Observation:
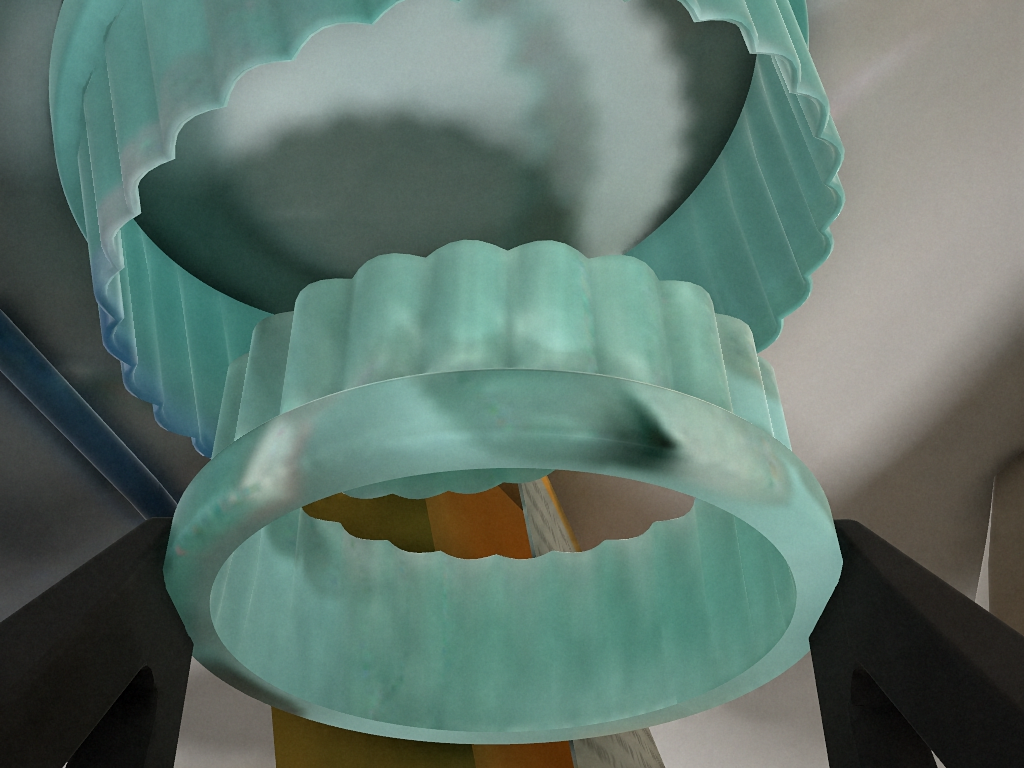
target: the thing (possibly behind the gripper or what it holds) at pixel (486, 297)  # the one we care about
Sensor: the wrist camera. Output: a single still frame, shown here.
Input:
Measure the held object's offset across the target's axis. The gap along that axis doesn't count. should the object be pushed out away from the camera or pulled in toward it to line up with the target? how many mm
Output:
pulled in toward the camera, 12.1 mm
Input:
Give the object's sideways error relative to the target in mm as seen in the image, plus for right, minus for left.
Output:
-2.1 mm
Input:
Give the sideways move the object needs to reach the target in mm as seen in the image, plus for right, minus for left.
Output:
+2.1 mm
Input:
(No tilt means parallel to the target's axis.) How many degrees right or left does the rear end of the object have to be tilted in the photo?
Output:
11° right.
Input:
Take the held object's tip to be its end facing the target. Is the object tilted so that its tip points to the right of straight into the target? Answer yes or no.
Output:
yes
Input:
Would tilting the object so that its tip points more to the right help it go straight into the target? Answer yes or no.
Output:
no
